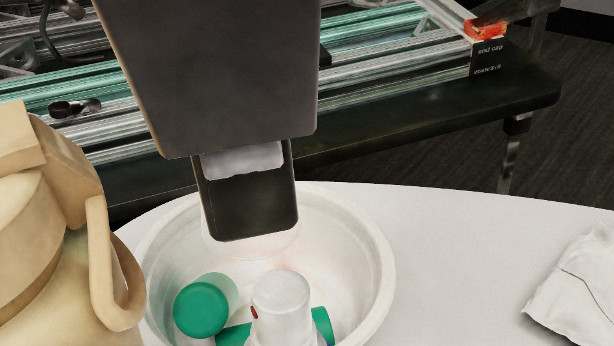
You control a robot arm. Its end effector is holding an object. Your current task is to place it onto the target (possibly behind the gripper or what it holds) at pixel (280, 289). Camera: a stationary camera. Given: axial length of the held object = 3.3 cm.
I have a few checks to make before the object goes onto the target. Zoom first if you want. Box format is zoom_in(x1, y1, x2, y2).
zoom_in(140, 146, 340, 346)
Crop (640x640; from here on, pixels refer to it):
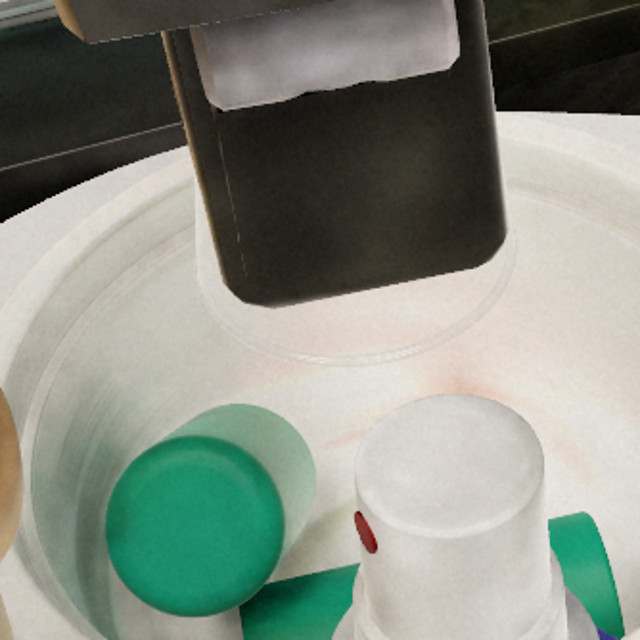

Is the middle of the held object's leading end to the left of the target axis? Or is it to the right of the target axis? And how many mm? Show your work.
Bottom at (357, 254), target at (448, 459)
Gap along the axis ≈ 23.8 mm
Pushed straight on, it lands at (378, 442)
Its miss has a component of 68.4 px to the left
Scale that way ≈ 10.85 px/mm
Offset = 68.4 / 10.85 = 6.3 mm
Final answer: 6.3 mm left

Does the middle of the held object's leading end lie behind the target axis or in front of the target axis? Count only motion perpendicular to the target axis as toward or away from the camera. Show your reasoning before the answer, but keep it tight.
Bottom at (357, 254), target at (448, 459)
Gap along the axis ≈ 23.8 mm
Pushed straight on, it lands at (378, 442)
Its miss has a component of 25.0 px away from the viewer
Scale that way ≈ 8.2 px/mm
Offset = 25.0 / 8.2 = 3.0 mm
Final answer: Behind
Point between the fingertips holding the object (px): (355, 148)
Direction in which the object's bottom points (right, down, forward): [0.02, 0.79, 0.61]
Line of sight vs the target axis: 41°
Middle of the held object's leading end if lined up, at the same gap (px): (433, 271)
